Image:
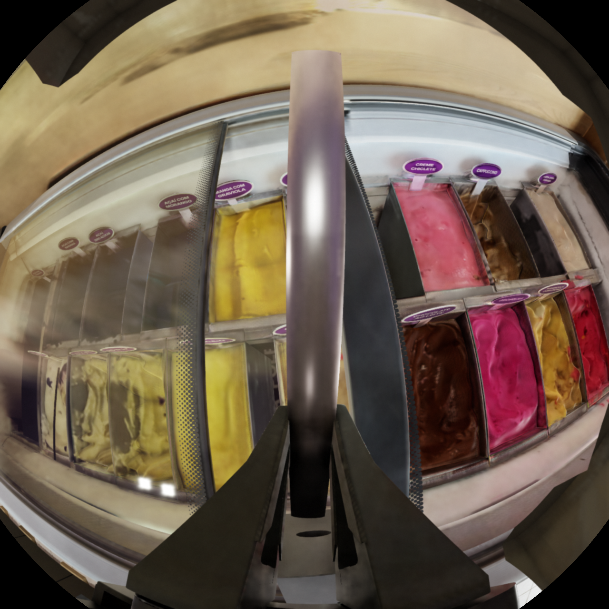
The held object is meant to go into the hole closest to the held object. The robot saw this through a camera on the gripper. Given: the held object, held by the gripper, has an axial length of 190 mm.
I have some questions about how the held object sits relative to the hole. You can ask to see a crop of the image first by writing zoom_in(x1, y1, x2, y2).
zoom_in(230, 410, 400, 580)
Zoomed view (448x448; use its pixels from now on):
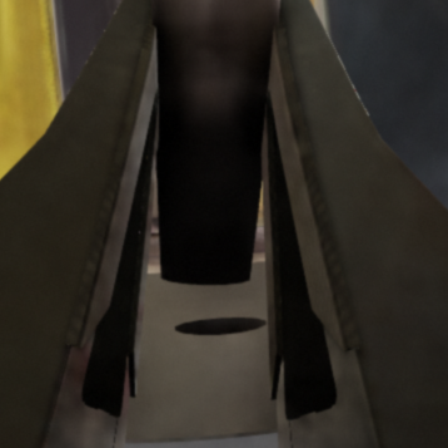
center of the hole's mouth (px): [220, 326]
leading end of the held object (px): [205, 278]
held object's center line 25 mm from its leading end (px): [208, 205]
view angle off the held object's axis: 31 degrees
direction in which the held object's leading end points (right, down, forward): [-0.01, 0.98, 0.21]
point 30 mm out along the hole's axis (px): [199, 225]
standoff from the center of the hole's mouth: 20 mm
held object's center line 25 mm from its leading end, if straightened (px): [185, 178]
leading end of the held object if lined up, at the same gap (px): [206, 261]
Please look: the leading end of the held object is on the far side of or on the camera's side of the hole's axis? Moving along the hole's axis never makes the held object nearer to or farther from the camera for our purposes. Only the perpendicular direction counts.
camera's side
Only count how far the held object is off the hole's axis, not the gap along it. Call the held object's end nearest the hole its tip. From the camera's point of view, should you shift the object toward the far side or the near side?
The far side
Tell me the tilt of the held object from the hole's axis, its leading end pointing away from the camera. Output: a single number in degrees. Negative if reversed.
18
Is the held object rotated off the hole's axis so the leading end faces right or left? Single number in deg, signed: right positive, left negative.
-7
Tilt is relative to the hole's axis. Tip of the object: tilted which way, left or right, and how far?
7° to the left
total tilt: 19 degrees
